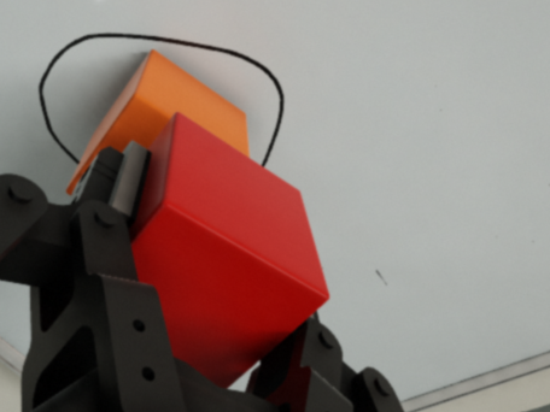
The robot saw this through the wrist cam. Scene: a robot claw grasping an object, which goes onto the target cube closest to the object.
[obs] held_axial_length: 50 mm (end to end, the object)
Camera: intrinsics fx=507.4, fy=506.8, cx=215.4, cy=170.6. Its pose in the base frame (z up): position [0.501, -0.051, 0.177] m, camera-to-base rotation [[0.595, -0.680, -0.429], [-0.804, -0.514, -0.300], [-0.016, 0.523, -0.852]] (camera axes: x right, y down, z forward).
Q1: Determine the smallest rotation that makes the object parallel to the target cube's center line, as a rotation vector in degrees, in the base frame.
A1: [0, -2, 0]

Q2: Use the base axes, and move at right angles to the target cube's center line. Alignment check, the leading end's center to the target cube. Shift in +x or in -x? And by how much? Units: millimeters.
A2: 10.6 mm -x

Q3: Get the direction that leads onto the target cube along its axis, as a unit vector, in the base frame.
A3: [0.00, 0.00, -1.00]

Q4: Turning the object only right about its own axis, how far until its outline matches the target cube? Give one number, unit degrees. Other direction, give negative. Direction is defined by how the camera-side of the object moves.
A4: 0

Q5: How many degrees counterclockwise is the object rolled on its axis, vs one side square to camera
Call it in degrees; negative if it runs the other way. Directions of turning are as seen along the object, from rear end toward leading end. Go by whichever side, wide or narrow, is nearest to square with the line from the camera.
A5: -33

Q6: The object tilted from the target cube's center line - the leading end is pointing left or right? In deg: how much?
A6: 1 deg left

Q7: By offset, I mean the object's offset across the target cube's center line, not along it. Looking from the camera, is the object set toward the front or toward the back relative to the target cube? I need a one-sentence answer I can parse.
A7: It is set toward the front.

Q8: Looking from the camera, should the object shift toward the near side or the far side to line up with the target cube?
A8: Far side

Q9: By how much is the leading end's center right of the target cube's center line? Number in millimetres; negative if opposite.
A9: 15.1
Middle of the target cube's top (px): [156, 182]
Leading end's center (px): [197, 204]
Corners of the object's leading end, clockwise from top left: [176, 108], [301, 190], [213, 282], [95, 217]
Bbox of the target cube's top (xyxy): [64, 94, 252, 255]
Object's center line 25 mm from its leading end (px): [195, 251]
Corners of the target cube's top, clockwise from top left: [134, 94], [252, 171], [175, 255], [64, 193]
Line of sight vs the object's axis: 34 deg
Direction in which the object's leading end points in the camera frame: [-0.01, -0.50, 0.86]
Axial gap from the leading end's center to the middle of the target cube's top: 15.7 mm
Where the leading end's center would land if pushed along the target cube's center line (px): [199, 179]
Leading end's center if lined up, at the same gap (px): [151, 207]
